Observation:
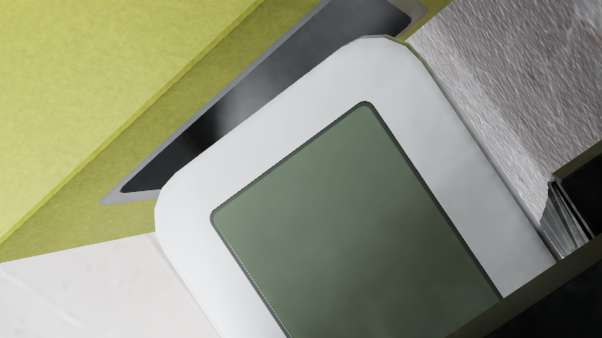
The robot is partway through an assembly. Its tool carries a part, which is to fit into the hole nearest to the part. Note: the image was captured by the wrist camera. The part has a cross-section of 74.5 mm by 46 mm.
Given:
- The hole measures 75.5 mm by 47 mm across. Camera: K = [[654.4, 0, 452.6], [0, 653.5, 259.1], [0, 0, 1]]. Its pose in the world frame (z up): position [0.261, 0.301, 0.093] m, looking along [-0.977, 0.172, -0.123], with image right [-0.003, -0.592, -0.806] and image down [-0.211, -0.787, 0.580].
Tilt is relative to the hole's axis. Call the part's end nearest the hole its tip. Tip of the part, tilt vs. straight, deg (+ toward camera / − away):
-2°
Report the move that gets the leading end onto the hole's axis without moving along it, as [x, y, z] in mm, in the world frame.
[0.8, -0.2, -0.1]
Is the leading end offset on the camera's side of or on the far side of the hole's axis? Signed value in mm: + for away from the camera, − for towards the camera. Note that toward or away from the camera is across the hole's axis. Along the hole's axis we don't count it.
0.8
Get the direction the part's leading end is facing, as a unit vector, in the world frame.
[0.16, 0.99, -0.03]
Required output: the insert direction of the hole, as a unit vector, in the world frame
[0.20, 0.98, 0.00]
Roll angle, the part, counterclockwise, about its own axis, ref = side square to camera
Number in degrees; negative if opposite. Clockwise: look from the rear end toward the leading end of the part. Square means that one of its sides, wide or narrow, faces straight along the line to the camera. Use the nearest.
14
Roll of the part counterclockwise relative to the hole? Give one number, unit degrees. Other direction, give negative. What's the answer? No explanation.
-7
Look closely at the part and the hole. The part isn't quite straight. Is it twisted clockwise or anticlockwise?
clockwise
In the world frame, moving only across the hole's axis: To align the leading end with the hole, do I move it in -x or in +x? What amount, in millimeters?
+x, 0.8 mm
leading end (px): (290, 122)
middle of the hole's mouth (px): (275, 100)
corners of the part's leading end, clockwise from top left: (151, 186), (361, 26), (403, 71), (239, 192)
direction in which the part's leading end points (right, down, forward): [-0.56, -0.83, 0.01]
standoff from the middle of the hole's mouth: 6.5 mm
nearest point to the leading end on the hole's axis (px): (290, 121)
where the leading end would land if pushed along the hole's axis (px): (275, 101)
